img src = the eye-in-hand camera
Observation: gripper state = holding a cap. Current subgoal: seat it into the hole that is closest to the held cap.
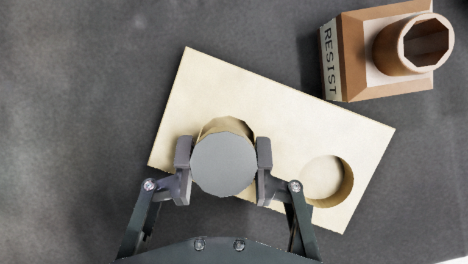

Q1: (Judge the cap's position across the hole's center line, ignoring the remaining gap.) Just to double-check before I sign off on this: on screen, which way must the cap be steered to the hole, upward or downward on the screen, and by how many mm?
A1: Upward, 2.9 mm

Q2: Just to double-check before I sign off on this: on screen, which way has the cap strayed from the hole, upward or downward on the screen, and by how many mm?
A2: Downward, 2.9 mm

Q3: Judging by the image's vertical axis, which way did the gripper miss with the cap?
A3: Down
